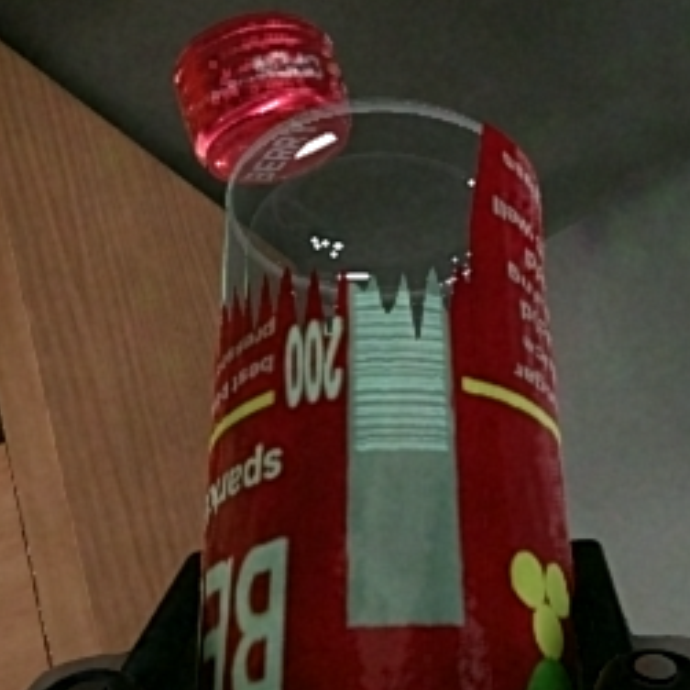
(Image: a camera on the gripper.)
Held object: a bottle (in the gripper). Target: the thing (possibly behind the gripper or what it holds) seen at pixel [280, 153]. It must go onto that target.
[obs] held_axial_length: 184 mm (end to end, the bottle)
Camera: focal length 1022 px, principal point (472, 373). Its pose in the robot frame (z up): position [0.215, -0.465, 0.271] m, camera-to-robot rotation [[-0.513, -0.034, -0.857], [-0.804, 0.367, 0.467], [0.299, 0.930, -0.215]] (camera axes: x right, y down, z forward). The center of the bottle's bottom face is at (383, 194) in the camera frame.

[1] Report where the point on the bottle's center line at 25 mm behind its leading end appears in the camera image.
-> (385, 313)
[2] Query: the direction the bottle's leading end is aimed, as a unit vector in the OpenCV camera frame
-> [-0.05, -0.87, 0.49]
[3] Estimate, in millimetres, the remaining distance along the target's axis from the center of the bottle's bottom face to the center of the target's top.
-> 10 mm
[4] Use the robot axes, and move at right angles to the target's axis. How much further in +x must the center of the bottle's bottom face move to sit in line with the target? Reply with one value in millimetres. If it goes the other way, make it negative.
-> 13
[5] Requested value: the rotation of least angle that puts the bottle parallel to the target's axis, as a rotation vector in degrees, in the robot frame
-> [3, -22, 0]
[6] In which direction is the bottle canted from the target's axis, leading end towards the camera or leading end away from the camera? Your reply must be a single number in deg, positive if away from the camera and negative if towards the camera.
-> 17
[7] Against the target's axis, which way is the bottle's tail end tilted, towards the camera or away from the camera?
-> Towards
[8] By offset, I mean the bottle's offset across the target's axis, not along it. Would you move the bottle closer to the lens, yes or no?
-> Yes
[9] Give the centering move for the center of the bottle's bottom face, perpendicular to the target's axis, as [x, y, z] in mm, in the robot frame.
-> [12.9, 9.7, 0.0]
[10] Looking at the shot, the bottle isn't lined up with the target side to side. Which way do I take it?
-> Left
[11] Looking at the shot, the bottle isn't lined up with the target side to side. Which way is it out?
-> Right
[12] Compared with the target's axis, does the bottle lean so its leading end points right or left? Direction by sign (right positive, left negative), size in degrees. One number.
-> 14
